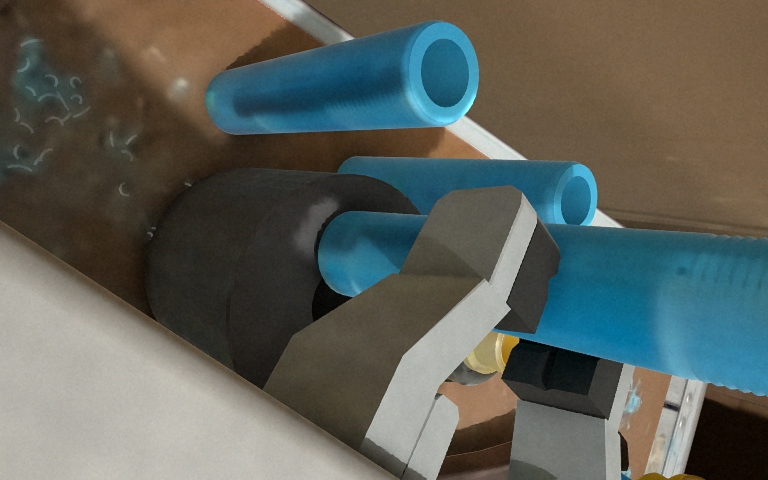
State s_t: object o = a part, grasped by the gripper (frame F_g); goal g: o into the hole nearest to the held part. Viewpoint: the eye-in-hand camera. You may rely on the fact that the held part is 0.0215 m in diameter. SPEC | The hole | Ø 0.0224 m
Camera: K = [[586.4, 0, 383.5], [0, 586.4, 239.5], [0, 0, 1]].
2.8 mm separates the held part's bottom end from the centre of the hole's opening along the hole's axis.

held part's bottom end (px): [351, 253]
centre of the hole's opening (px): [348, 303]
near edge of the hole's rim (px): [314, 293]
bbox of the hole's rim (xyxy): [311, 260, 381, 344]
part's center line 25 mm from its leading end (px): [420, 263]
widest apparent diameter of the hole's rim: 86 px
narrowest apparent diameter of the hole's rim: 67 px
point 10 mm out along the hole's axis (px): [371, 311]
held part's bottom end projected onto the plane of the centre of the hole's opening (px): [345, 251]
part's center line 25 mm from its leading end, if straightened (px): [417, 268]
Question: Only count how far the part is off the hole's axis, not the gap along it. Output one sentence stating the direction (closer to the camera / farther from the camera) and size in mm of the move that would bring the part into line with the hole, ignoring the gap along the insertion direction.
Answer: Move it 5.7 mm farther from the camera.
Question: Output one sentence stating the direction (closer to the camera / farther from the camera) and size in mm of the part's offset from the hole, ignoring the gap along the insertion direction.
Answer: The part is 5.7 mm closer to the camera.
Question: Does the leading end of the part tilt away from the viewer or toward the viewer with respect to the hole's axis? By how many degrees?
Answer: toward, 1°
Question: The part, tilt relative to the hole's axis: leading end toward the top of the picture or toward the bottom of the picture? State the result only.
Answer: down
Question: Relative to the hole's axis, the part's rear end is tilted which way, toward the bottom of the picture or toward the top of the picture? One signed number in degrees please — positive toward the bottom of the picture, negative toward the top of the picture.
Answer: -3
